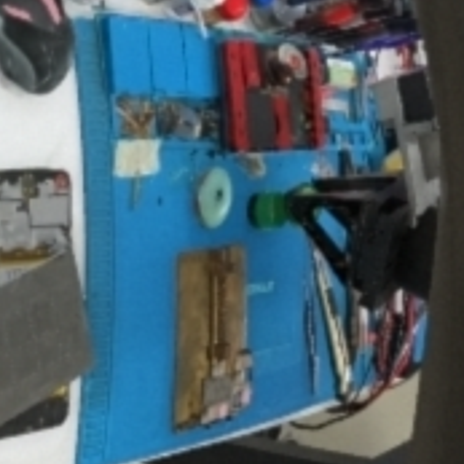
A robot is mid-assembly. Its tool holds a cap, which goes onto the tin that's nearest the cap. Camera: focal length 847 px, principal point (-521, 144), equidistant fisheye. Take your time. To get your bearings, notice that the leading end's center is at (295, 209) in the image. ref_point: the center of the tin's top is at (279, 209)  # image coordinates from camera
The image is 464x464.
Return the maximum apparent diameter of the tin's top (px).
37
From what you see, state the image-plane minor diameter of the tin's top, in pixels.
18
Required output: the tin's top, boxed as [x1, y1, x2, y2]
[270, 190, 287, 228]
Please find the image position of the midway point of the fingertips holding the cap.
(302, 194)
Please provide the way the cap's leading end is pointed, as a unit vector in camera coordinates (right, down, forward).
[0.04, 0.38, 0.92]
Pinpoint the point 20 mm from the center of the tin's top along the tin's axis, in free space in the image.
(299, 207)
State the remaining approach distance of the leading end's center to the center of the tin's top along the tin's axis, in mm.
Can't tell exactly from this far: about 0 to 36 mm. A closer look would help.
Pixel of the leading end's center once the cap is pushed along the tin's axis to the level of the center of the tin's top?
(285, 209)
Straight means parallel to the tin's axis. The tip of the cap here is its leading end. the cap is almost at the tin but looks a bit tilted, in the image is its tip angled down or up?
its tip is angled down.
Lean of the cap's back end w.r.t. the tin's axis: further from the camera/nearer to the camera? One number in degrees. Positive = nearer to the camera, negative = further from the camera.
5
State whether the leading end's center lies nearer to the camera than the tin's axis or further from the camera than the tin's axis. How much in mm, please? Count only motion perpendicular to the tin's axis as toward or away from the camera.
Can't tell exactly from this view: probably between 3.0 mm further and 20.0 mm further. I'd look again from closer, or from another side.
